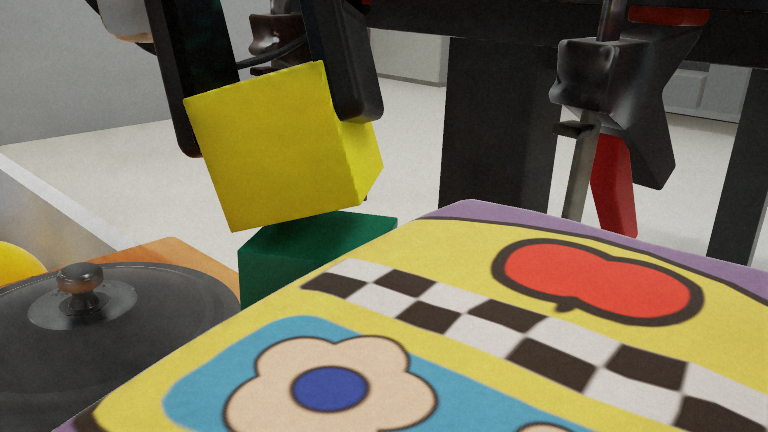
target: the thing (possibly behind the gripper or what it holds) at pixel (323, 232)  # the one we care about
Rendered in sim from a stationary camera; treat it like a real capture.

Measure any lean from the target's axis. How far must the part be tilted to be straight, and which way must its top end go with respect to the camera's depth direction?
6 degrees, top end toward the camera

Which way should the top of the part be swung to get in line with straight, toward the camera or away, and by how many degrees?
Toward the camera, 6°

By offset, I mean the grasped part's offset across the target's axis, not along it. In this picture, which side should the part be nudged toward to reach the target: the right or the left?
It should be nudged toward the right.

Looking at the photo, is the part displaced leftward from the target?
Yes

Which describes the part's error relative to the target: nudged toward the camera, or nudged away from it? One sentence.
It's nudged away from the camera.

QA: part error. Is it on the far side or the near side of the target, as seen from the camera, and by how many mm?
Far side, 1.1 mm

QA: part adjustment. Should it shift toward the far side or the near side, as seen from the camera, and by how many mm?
Near side, 1.1 mm

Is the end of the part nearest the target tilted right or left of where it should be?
right
